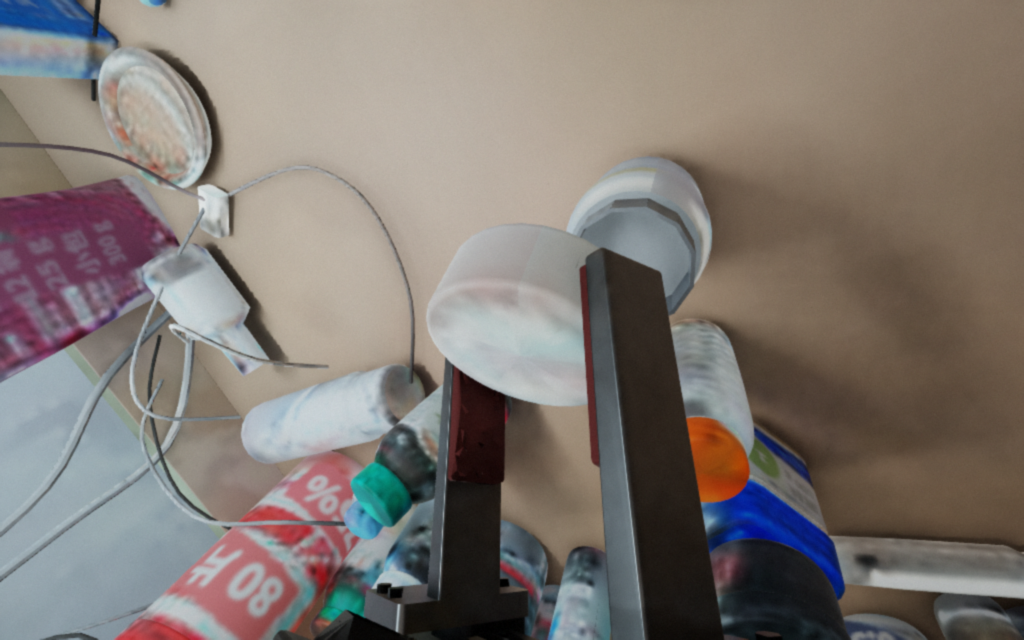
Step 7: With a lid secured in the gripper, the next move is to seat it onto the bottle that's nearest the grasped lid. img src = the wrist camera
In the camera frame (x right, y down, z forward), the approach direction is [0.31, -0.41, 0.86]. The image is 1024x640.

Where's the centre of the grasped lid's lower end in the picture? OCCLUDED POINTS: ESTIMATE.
[542, 295]
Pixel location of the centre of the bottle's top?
[628, 270]
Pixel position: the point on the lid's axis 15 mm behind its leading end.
[526, 339]
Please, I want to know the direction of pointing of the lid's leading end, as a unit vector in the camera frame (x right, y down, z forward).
[0.30, -0.77, 0.56]
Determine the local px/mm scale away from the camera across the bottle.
2.7
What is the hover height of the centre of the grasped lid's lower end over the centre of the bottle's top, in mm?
47.1 mm
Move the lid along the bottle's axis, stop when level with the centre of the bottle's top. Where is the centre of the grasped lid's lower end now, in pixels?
[574, 248]
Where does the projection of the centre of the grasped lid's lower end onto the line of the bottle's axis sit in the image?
[613, 326]
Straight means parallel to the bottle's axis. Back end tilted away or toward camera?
away
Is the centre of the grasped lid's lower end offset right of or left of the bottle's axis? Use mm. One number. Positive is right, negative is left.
-20.6
